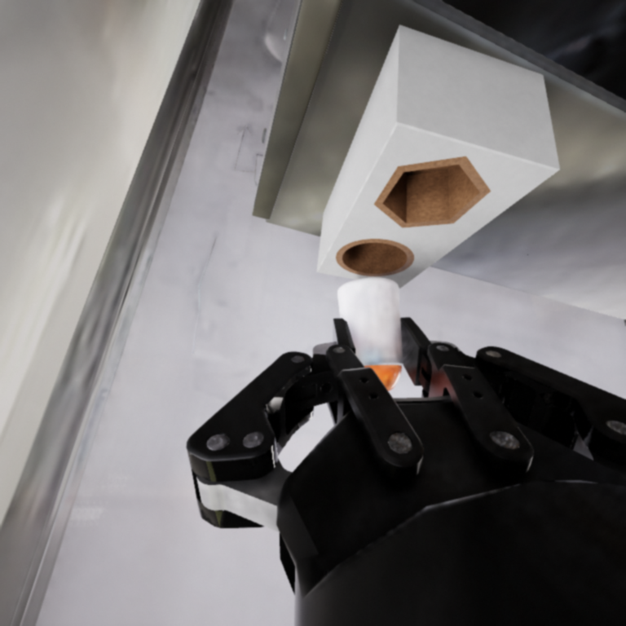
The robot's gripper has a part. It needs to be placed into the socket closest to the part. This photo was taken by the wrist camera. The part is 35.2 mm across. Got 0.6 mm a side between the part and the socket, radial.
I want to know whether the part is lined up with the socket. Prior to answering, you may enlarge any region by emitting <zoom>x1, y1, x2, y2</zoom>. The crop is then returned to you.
<zoom>270, 200, 490, 420</zoom>
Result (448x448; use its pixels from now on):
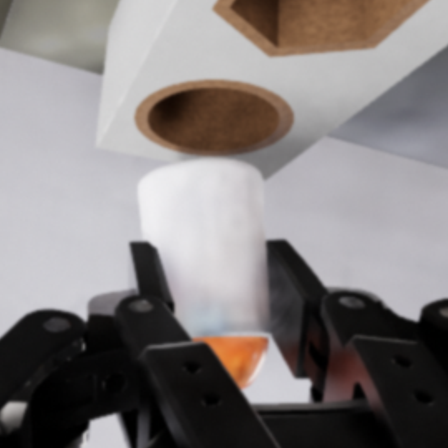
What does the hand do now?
Tilt the part's rear end 7° left and 5° to the near side, pivoting on its leading end. Move the part 2.9 mm right and 7.7 mm to the near side. Then slide it straight in.
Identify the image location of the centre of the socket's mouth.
(212, 122)
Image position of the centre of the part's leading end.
(198, 177)
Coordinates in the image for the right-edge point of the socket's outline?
(279, 123)
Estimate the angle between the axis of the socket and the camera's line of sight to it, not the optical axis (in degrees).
61°
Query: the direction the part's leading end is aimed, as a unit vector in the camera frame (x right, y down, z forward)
[-0.03, -0.97, 0.25]
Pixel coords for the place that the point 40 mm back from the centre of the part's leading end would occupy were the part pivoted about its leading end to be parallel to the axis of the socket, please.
(190, 315)
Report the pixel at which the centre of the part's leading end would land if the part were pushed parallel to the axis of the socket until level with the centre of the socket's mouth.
(201, 134)
